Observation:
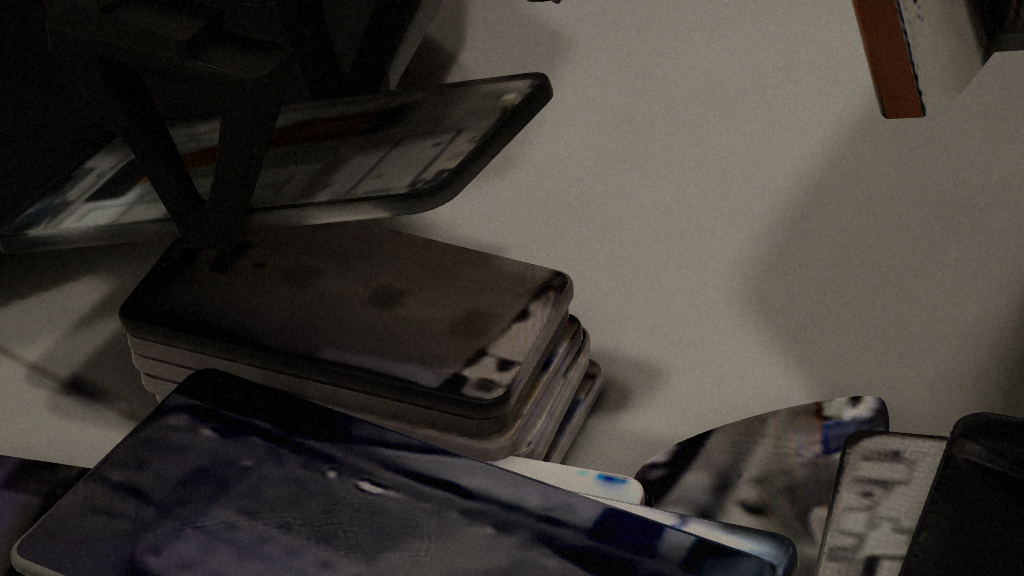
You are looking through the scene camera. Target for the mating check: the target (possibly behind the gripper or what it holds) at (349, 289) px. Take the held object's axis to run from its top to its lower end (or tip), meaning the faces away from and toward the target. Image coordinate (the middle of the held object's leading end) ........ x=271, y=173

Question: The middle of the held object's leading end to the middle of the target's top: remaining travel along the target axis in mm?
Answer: 36.4 mm
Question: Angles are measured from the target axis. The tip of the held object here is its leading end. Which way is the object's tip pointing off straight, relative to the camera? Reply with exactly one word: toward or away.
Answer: toward
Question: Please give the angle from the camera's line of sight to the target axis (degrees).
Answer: 58°
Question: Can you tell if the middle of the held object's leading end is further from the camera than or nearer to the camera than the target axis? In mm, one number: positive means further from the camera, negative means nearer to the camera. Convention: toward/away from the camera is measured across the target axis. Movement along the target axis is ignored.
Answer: 10.3
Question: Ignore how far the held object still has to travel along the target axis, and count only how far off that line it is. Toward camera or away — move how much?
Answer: 10.3 mm toward the camera.
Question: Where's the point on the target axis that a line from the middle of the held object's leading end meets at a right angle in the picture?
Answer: x=337, y=183
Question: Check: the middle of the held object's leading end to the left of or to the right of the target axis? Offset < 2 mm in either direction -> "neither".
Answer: left
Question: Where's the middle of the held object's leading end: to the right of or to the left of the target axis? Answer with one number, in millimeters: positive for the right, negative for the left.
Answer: -18.3
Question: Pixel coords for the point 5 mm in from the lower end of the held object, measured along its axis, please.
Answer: x=265, y=158
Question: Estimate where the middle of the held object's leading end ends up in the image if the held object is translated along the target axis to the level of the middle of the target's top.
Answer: x=285, y=278
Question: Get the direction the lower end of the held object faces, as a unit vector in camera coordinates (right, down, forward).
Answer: [0.32, 0.87, 0.38]
